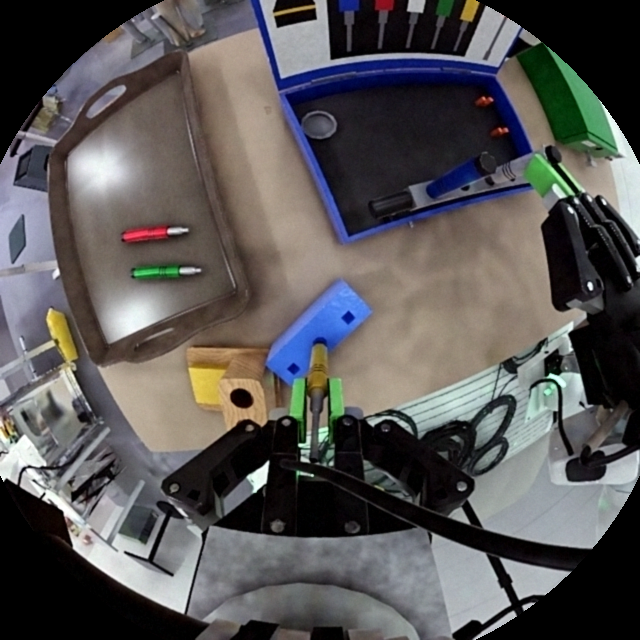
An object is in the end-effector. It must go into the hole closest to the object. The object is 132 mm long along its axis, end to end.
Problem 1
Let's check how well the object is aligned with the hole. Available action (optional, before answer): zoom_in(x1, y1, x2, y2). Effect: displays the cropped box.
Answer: zoom_in(260, 300, 360, 400)
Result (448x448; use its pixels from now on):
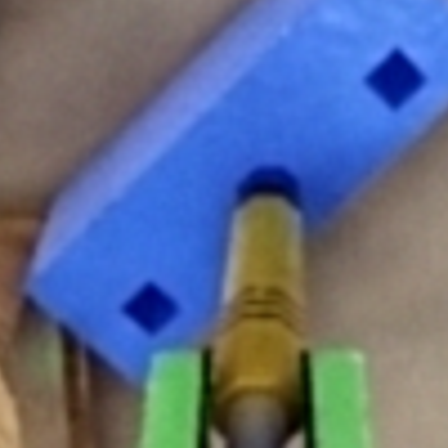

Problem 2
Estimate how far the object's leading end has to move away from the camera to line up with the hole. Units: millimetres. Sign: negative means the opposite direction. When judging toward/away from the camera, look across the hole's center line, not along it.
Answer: 0

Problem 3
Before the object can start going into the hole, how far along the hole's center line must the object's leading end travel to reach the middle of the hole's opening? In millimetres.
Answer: Unclear at this size: roughly 0 to 16 mm. A closer look would settle it.
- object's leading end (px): (268,209)
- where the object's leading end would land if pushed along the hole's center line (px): (267,199)

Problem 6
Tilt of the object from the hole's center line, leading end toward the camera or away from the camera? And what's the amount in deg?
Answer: 1 degree toward

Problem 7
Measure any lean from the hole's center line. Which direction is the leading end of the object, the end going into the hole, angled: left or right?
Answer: right

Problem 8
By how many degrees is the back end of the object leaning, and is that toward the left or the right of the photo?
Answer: 4°, toward the left.
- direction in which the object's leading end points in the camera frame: [0.02, -0.29, 0.96]

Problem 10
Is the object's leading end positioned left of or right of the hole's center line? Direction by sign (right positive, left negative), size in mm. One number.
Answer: 0

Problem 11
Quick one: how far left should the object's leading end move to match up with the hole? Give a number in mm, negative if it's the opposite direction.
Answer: 0
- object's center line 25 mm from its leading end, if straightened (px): (274,261)
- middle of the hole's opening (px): (269,198)
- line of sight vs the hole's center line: 22 degrees
